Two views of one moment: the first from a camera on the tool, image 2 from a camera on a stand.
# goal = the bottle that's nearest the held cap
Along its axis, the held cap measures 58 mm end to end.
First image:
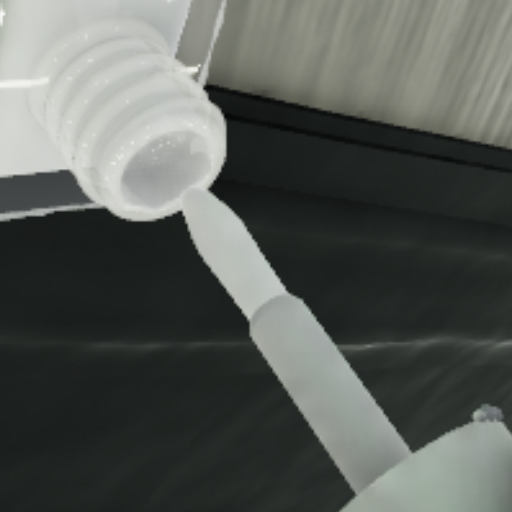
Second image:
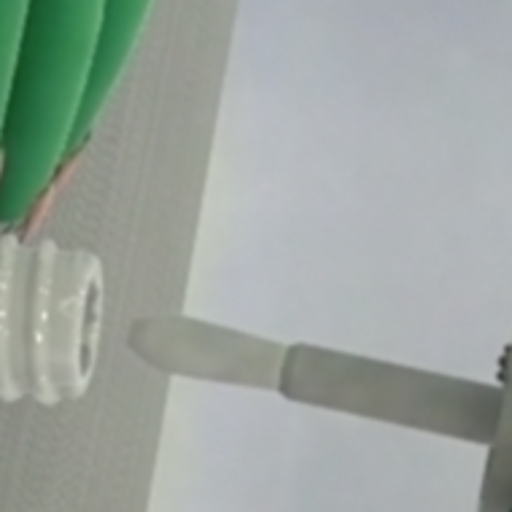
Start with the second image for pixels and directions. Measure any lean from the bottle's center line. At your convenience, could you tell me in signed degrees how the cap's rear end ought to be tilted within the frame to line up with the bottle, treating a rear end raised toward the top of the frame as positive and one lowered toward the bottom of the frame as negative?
+7°
